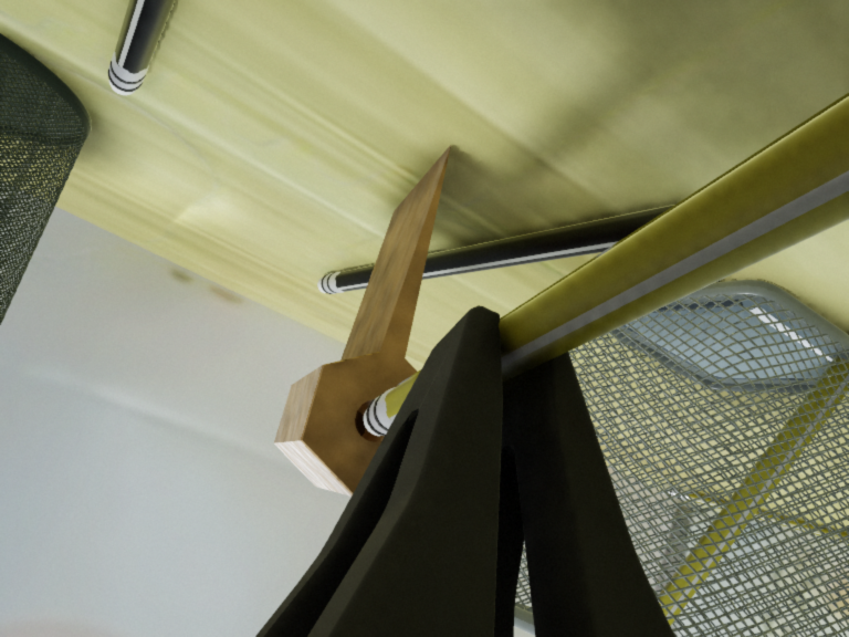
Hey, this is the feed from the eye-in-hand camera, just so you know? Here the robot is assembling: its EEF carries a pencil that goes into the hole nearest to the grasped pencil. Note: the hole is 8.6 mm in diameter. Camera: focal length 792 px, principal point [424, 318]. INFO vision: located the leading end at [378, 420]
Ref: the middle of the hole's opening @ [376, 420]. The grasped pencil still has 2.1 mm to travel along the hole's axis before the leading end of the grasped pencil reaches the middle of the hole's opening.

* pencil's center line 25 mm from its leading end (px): [418, 397]
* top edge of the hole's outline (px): [376, 399]
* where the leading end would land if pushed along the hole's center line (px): [376, 420]
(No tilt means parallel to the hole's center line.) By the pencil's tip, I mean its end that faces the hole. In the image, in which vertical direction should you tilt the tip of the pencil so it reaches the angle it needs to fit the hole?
Up
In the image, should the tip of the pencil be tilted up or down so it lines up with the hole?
up
